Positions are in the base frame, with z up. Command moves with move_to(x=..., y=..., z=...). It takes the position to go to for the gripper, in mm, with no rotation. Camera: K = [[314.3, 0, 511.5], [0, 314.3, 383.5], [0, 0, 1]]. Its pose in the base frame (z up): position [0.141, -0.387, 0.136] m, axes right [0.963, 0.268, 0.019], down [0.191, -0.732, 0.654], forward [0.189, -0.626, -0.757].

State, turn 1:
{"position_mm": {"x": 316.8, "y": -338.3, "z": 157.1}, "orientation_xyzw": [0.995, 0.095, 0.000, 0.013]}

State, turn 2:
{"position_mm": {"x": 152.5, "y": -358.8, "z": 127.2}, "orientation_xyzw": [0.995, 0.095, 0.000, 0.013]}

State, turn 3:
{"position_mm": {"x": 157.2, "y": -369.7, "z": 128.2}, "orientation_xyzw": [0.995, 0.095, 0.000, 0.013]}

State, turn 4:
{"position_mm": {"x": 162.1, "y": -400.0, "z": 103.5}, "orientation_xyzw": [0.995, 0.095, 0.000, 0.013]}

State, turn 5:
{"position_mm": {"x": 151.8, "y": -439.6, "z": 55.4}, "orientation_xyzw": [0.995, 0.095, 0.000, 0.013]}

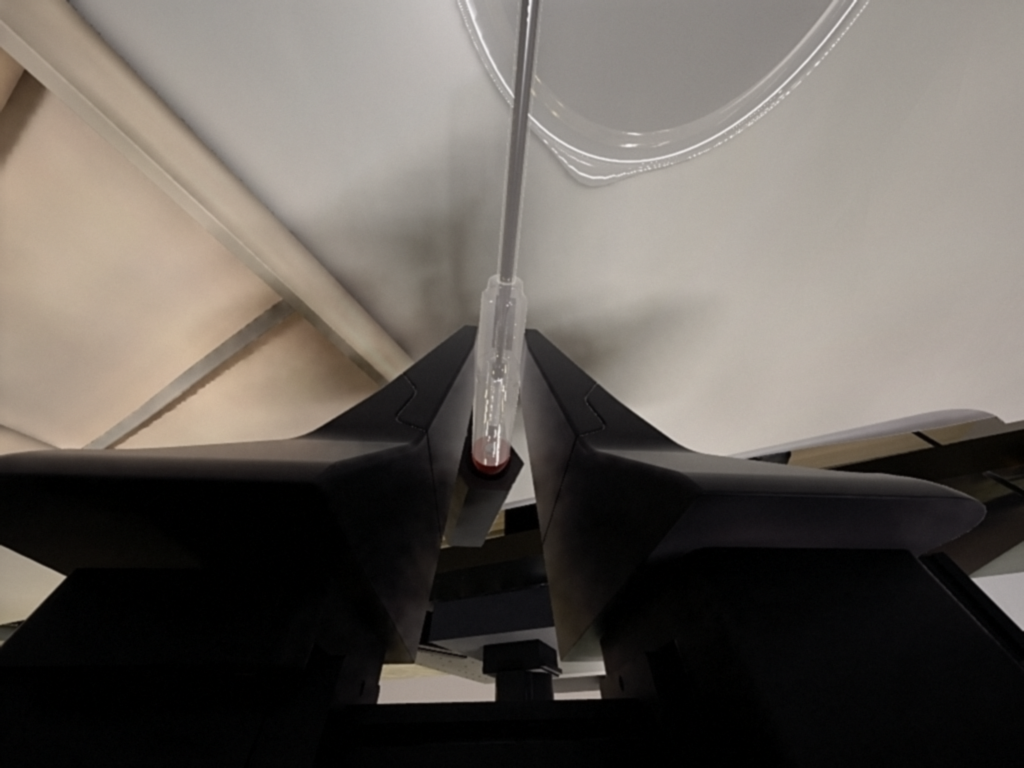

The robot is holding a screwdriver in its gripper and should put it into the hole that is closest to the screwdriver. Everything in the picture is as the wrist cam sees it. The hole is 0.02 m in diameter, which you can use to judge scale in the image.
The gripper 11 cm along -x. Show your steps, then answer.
Now at {"x": 151.8, "y": -439.6, "z": 55.4}
Move by {"x": -110.0, "y": 0.0, "z": 0.0}
x: 151.8 - 110.0 = 41.8
y: -439.6 + 0.0 = -439.6
z: 55.4 + 0.0 = 55.4
Answer: move_to(x=41.8, y=-439.6, z=55.4)

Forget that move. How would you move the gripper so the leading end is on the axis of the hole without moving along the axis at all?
move_to(x=151.5, y=-439.6, z=52.0)

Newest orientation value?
[0.995, 0.095, 0.000, 0.013]
